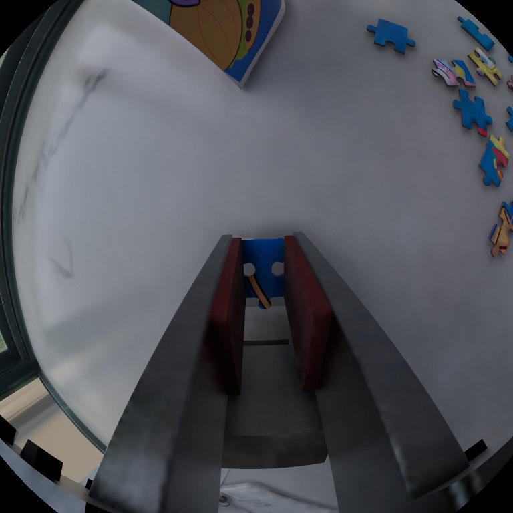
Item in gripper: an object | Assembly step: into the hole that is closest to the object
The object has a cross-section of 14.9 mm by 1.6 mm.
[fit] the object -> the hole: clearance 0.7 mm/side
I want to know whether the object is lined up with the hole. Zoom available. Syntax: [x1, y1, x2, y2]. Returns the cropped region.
[200, 180, 390, 370]
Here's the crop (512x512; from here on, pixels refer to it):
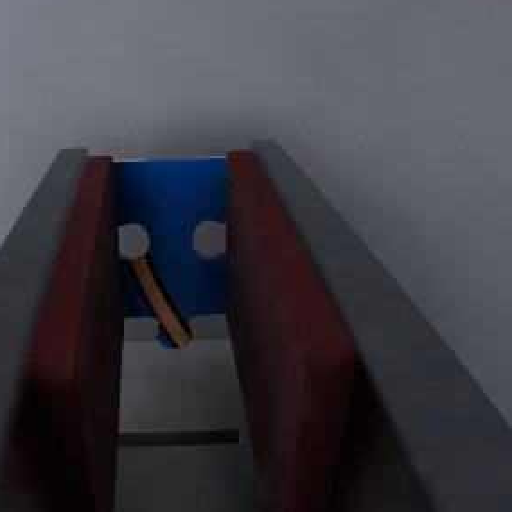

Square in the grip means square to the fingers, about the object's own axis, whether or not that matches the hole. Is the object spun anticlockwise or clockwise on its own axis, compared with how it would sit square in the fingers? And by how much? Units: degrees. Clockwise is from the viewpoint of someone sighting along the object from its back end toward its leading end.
2° clockwise

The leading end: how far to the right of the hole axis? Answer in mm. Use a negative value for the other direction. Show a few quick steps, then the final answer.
Leading end at [175, 345], hole at [174, 438]
Gap along the axis ≈ 7.5 mm
Pushed straight in, it lands at [175, 394]
Its miss has a component of 1.2 px to the right
Scale that way ≈ 7.75 px/mm
Offset = 1.2 / 7.75 = 0.2 mm
So: 0.2

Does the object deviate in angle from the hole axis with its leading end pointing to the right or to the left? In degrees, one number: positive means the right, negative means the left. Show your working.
Leading end at [175, 345]
20 mm back along its center line: [169, 197]
If it were straight, that would be at [173, 197]
The difference has a component of 4.4 px to the left
At about 8.18 px/mm, that's 4.4 / 8.18 = 0.5 mm
Its back end leans asin(0.5 / 20) = 1° that way, so its leading end points to the right
So: 1

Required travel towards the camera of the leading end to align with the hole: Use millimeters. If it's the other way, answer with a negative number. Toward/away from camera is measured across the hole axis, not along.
10.7

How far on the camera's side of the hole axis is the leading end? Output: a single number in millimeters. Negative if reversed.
-10.7

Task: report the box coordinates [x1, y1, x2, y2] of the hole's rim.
[106, 429, 242, 446]

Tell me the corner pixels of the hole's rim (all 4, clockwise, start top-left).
[108, 433], [239, 429], [242, 442], [106, 446]

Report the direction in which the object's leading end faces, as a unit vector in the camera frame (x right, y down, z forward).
[0.05, 0.97, 0.22]

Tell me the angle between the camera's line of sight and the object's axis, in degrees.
64

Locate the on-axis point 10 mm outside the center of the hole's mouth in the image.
[174, 367]

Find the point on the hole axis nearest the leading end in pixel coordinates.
[174, 386]
